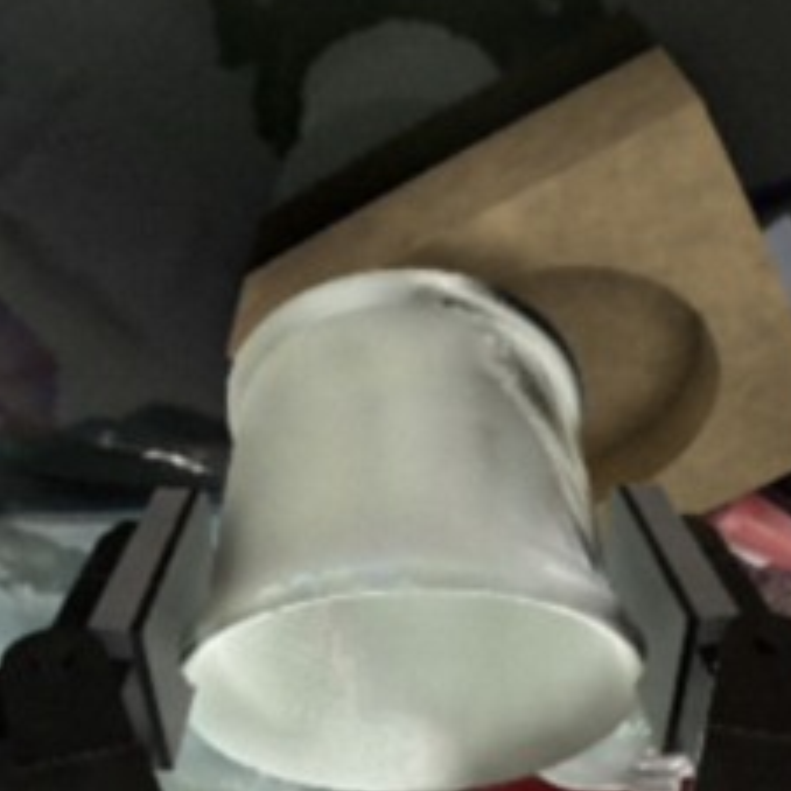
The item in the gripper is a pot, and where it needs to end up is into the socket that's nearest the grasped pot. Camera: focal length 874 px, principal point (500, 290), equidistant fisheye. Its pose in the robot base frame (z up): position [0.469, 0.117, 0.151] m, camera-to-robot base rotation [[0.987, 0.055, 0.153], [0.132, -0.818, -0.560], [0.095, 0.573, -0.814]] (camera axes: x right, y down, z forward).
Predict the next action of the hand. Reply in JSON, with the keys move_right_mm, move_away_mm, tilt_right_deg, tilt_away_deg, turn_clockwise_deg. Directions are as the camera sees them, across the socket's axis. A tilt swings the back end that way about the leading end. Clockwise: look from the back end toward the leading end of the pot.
{"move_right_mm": 28.8, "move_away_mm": 10.6, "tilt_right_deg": 1, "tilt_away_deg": -2, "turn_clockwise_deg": 0}
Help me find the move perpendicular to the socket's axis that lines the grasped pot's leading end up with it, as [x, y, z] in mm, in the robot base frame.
[30.4, -4.4, 0.0]
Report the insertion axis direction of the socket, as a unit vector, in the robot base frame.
[0.00, 0.00, -1.00]
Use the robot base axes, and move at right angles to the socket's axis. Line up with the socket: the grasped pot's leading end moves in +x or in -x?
+x
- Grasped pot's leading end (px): (406, 407)
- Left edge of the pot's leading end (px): (236, 423)
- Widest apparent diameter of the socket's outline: 334 px
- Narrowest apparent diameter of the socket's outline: 241 px
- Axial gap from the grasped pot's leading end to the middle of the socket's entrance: 7.1 mm
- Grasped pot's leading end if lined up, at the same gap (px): (564, 429)
